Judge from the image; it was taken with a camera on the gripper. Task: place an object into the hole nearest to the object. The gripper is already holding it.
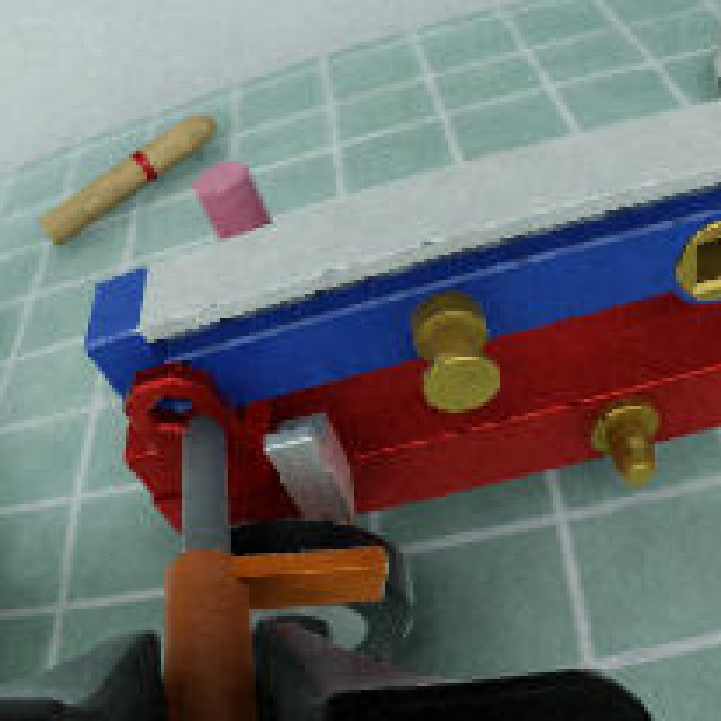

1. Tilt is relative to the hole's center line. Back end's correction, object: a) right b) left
b
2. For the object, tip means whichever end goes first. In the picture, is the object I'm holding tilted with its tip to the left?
Yes
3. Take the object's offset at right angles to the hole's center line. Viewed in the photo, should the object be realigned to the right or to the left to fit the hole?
Left
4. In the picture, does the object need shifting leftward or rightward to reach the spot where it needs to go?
It needs shifting leftward.
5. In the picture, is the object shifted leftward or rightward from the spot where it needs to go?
It's shifted rightward.
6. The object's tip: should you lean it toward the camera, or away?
toward
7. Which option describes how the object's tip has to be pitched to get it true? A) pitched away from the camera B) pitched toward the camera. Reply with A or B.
B
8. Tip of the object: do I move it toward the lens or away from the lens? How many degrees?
Toward the lens, 8.1°
